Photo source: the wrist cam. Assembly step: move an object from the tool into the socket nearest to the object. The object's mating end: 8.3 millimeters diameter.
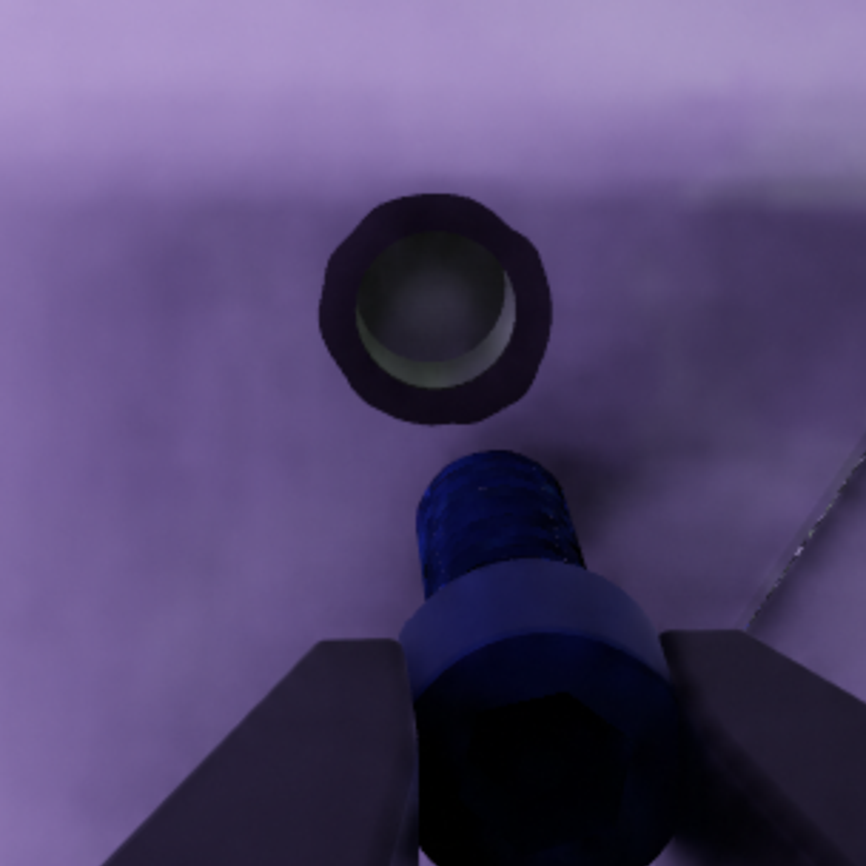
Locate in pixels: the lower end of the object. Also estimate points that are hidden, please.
(491, 518)
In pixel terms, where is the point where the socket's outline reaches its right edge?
(516, 311)
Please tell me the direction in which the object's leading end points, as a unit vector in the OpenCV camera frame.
[0.00, -0.21, 0.98]
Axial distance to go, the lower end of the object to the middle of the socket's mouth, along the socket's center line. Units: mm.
Can't tell exactly from nearly end-on: roughly 0 to 13 mm. A side view would help.
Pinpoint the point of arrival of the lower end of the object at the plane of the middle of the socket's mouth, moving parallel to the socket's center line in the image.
(489, 511)
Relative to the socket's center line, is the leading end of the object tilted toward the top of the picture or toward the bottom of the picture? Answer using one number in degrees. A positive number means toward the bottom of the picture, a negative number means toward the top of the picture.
-9
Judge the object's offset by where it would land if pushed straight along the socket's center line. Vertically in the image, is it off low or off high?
Low
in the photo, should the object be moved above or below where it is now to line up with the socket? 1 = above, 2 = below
1
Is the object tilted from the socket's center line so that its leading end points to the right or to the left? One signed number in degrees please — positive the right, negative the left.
-1
